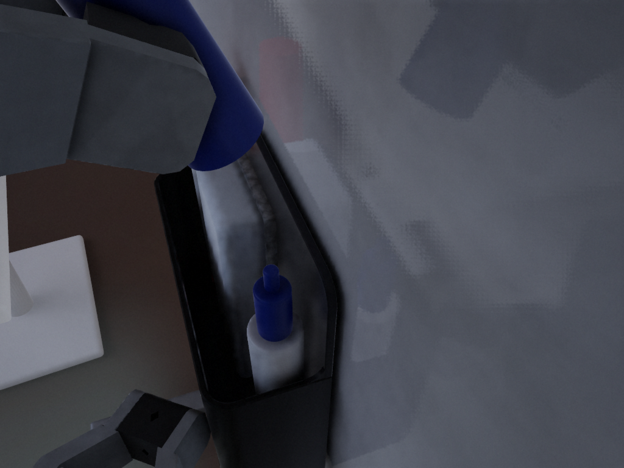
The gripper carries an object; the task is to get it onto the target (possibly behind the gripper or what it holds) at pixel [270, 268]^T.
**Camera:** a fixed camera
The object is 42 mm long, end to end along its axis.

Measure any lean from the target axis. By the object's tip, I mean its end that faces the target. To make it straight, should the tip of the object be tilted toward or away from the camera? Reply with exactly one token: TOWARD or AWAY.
TOWARD

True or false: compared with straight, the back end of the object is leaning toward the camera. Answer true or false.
true

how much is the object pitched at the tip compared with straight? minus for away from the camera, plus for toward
-5°

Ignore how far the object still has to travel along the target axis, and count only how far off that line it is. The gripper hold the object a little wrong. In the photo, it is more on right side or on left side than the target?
Left side

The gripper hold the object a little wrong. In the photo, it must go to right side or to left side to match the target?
Right side

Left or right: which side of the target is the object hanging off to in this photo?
left

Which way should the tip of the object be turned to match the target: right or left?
Left

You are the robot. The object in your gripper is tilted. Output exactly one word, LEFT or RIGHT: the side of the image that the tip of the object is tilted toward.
RIGHT

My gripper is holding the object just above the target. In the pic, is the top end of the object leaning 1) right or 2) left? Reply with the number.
2
